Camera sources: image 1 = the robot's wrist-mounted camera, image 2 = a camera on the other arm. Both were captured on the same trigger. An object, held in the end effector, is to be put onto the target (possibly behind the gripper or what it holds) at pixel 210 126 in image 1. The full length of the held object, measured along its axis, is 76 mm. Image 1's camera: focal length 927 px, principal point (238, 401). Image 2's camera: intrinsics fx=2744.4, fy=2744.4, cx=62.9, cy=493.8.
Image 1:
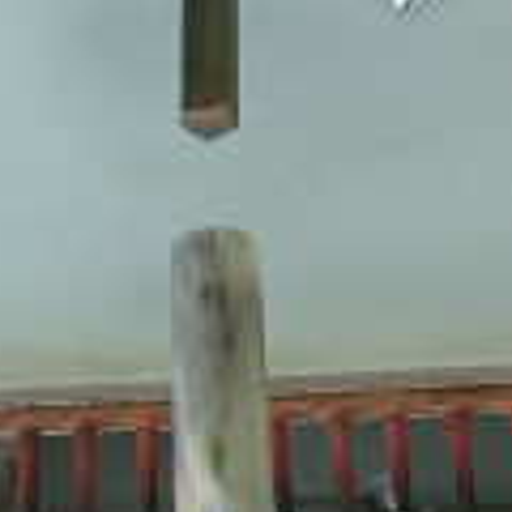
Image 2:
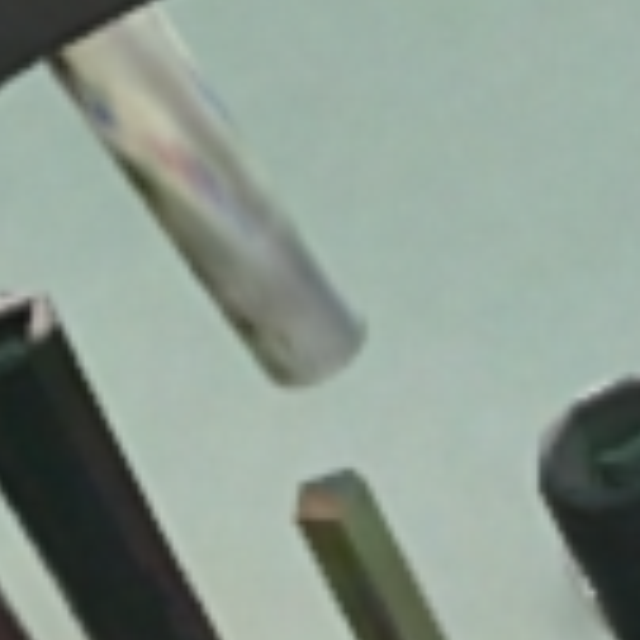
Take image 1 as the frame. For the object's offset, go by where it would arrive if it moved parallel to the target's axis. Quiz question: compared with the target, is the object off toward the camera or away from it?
Away from it
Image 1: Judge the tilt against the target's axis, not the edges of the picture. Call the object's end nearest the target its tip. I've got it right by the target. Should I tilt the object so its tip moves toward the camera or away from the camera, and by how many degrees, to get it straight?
Tip toward the camera, 7°
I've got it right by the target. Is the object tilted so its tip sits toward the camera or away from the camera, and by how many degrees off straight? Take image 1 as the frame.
Tip away from the camera, 7°
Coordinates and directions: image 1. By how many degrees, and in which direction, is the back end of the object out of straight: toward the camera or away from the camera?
7°, toward the camera
